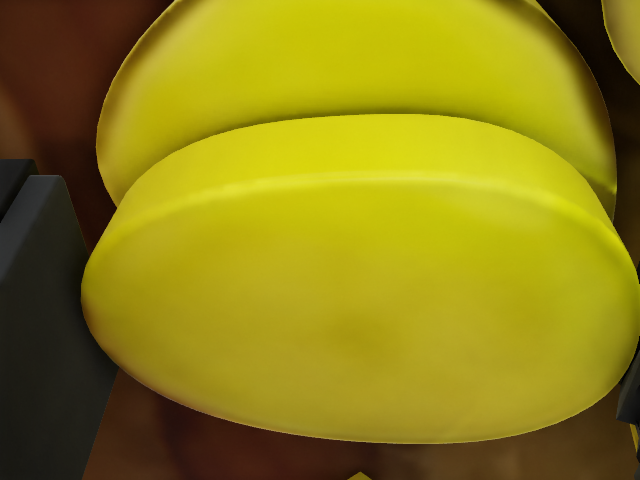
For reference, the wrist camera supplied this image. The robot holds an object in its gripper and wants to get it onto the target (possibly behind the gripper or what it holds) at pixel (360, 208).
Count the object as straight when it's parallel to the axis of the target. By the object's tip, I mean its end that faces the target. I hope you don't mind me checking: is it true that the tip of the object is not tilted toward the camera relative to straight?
No
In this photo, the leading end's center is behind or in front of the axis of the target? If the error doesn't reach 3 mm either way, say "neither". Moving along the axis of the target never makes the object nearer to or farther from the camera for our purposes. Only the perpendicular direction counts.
Behind
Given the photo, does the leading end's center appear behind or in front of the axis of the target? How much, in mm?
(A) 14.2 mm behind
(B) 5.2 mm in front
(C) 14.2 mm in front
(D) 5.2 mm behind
D
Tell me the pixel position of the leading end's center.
(360, 262)
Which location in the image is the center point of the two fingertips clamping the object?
(359, 274)
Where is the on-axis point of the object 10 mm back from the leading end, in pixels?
(360, 333)
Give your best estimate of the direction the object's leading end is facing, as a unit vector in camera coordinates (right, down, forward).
[0.04, -0.71, 0.70]
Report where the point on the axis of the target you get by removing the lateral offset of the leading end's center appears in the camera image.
(360, 226)
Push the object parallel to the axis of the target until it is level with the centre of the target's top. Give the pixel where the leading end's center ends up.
(361, 244)
